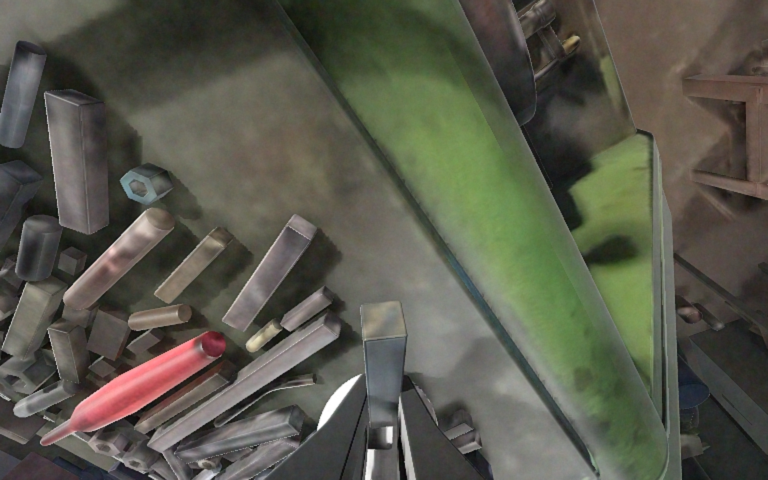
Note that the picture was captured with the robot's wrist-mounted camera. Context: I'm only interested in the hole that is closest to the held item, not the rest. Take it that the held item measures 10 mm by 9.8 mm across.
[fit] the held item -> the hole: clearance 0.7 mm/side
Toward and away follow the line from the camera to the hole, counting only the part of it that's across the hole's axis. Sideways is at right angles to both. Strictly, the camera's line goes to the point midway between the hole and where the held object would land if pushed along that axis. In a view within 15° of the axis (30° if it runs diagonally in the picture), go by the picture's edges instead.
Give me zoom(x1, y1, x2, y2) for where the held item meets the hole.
zoom(320, 350, 430, 460)
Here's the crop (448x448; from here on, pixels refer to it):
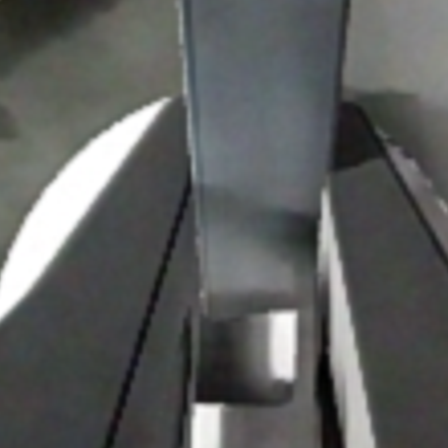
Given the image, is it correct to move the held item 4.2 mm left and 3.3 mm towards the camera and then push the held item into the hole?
Not yet. Tilt the held item's back end 6 degrees left, pivoting on its leading end. Turn it 9 degrees clockwise, as seen from its back end. Then make that move, and push it straight in.
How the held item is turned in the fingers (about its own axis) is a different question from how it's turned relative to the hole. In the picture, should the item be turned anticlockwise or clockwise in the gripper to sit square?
clockwise
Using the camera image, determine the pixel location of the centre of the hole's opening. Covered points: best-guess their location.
x=230, y=329
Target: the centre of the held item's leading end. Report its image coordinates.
x=256, y=253
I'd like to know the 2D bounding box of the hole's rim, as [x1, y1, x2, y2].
[161, 258, 296, 406]
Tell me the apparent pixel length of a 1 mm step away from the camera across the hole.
12.6
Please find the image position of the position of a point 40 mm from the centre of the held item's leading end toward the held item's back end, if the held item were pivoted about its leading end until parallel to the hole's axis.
x=190, y=42
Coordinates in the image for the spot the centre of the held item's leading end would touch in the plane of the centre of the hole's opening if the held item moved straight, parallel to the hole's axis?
x=261, y=270
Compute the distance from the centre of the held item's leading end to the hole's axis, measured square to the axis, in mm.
5.3 mm
